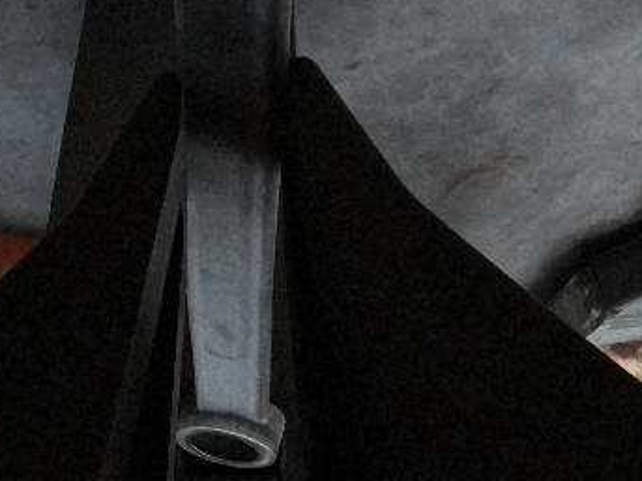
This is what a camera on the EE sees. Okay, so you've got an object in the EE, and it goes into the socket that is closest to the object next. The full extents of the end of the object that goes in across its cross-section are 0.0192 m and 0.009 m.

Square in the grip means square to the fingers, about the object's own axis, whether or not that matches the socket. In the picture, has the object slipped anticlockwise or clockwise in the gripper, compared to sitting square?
clockwise

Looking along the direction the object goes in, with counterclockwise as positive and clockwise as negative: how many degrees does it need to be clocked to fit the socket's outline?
13°

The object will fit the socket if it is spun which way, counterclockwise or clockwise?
counterclockwise
